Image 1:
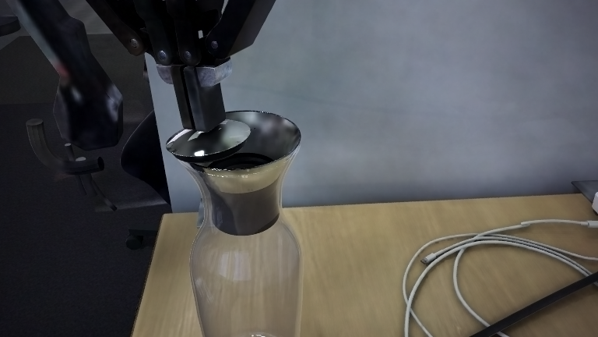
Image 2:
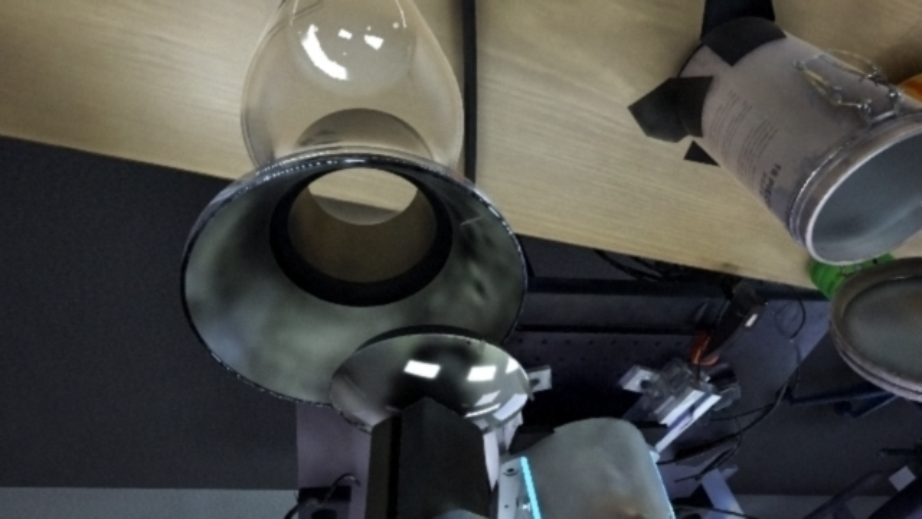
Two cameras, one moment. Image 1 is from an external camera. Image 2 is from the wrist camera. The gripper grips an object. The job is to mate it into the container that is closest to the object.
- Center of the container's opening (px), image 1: [238, 137]
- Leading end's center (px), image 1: [210, 147]
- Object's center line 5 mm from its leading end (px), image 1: [209, 140]
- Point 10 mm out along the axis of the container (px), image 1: [237, 123]
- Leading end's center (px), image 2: [430, 373]
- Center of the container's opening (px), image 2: [362, 307]
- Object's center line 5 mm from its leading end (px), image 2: [430, 389]
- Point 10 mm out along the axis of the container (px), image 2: [362, 337]
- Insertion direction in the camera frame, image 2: [-0.16, -0.62, 0.77]
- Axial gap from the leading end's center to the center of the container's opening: 5.4 mm
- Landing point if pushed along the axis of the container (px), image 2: [428, 357]
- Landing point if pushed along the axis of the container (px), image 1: [211, 155]
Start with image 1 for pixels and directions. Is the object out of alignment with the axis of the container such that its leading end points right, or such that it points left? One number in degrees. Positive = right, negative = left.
6
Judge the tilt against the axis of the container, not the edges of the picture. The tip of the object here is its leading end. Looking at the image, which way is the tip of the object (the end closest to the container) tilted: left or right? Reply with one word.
right
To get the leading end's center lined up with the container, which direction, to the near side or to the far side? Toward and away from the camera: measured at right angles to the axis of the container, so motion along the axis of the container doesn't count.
Far side
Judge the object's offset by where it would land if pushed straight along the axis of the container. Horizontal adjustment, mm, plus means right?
17.5 mm
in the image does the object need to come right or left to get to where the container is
right
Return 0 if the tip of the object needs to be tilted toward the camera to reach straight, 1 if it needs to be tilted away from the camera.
1
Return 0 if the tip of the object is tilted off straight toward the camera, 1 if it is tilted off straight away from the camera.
0
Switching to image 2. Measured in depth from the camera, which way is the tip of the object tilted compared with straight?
Toward the camera
